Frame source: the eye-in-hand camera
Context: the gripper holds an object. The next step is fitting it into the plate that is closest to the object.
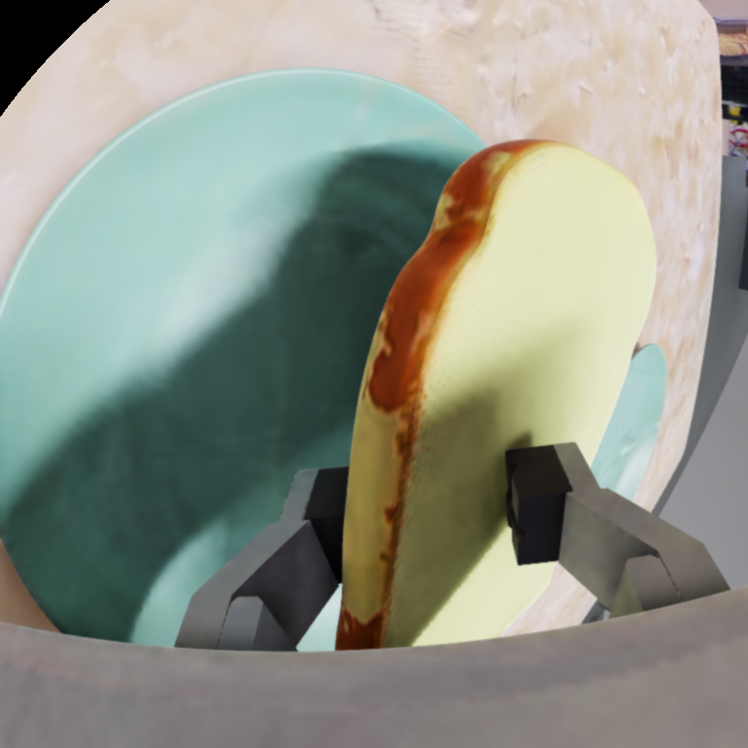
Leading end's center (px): (508, 441)
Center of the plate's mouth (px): (361, 435)
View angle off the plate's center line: 41°
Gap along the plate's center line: 26.5 mm
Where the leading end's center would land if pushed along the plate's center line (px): (436, 412)
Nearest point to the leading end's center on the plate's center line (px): (434, 473)
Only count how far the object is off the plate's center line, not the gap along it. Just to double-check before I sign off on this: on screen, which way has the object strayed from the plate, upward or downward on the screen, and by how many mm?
Upward, 14.0 mm
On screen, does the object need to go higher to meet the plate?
No
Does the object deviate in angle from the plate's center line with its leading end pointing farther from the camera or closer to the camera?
Closer
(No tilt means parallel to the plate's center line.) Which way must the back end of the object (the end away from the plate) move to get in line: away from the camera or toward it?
Toward it
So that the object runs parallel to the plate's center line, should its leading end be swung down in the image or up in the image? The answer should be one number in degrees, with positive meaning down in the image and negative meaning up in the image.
-1
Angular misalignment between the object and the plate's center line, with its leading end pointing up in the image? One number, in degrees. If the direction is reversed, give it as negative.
-1
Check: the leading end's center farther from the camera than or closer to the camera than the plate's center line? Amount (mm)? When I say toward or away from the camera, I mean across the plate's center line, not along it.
Farther, 22.9 mm
